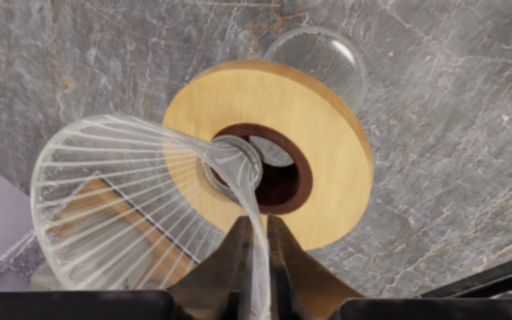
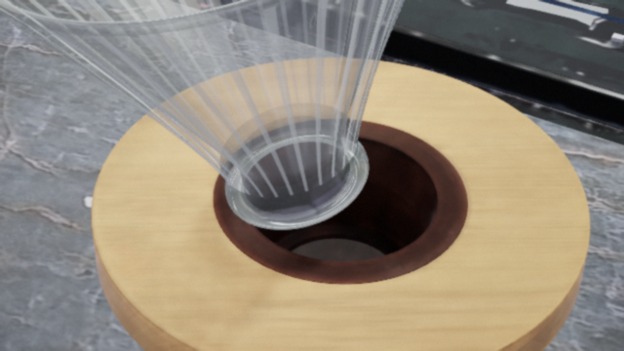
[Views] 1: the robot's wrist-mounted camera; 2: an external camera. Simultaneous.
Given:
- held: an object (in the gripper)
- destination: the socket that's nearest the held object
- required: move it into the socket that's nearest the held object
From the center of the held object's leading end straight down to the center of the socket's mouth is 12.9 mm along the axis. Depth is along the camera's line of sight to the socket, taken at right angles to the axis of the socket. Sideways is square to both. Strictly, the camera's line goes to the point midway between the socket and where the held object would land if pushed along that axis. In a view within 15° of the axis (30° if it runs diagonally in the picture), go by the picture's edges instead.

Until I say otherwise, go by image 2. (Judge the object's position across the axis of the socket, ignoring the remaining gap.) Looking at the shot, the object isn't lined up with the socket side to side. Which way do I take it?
Right

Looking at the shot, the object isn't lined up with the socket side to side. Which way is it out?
Left

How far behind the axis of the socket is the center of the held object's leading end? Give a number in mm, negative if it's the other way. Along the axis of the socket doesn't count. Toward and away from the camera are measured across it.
-10.7

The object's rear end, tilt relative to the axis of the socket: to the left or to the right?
Left

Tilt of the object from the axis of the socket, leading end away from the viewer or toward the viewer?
Away
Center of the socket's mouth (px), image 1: (257, 172)
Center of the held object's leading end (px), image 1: (232, 165)
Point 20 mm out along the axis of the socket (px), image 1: (243, 195)
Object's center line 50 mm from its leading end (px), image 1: (182, 211)
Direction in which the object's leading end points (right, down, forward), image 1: [0.35, -0.36, 0.86]
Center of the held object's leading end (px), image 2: (297, 180)
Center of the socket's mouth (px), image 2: (340, 194)
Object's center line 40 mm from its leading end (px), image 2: (255, 40)
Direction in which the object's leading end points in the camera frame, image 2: [0.21, 0.73, 0.65]
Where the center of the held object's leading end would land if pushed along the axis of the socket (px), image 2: (297, 222)
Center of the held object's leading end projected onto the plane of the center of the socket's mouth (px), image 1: (241, 151)

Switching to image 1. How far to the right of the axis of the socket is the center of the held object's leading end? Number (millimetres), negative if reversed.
-13.2

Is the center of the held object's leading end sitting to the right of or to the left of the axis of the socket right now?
Left
